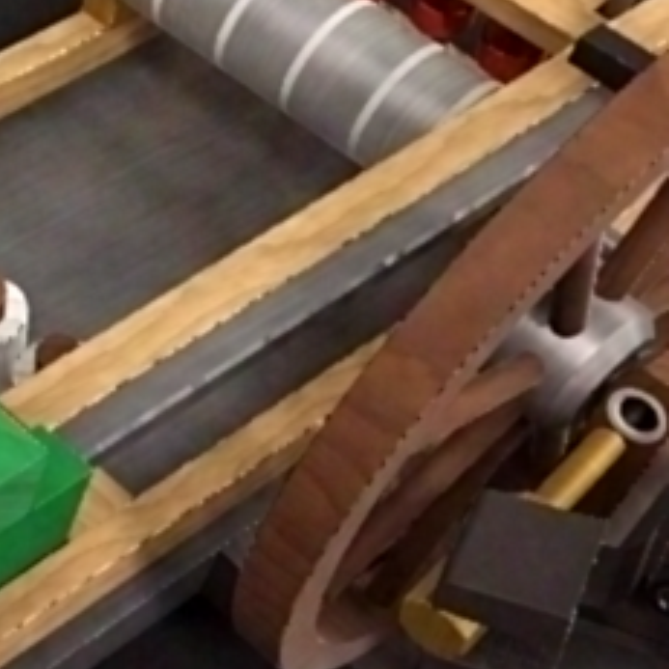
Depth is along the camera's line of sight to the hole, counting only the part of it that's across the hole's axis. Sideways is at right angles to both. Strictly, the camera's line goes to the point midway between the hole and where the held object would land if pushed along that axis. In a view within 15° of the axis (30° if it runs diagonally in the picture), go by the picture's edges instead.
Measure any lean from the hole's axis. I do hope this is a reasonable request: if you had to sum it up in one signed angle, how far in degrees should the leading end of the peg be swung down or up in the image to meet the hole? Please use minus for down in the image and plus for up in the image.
-7°
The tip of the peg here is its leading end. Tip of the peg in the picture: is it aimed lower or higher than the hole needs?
higher
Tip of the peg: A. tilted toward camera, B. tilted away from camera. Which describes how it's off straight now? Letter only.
A
